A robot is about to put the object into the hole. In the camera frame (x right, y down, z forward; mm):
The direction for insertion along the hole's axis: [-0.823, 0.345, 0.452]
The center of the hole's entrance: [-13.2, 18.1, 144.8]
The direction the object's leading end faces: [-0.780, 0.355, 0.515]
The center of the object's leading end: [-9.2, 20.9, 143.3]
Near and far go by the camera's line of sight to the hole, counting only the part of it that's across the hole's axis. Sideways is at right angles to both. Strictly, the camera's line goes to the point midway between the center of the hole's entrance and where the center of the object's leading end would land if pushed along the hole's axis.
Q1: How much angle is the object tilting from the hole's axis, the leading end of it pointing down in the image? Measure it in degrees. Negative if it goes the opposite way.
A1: 1
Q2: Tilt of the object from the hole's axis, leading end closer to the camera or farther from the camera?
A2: farther
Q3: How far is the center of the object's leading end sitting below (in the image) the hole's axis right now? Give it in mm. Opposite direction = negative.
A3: 4.1
